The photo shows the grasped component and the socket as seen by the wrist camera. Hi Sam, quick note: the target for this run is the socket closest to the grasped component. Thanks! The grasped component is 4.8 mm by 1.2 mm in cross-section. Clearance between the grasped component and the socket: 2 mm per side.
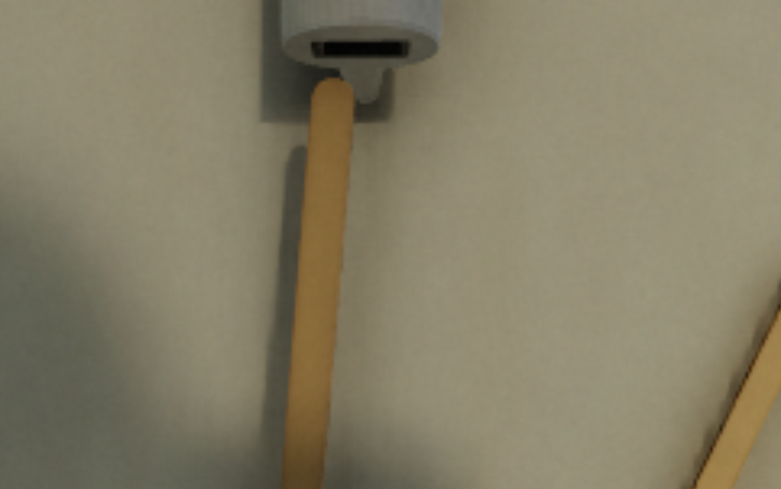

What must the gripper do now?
Swing the grasped component's rear end 4 deg to the right and 4 deg further from the camera, pivoting on its leading end. Twist it 5 deg clockwise, as seen from its rear end. Shift the grasped component 2.7 mm to the right. Then guide it straight in.

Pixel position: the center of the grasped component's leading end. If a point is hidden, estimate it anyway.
(335, 79)

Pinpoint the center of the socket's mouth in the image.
(360, 49)

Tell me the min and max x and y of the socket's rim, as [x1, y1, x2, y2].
[318, 41, 401, 55]

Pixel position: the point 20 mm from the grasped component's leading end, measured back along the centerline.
(320, 265)

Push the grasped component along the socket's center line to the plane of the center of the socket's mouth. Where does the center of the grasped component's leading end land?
(335, 50)

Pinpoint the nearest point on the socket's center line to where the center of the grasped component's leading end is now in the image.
(359, 78)
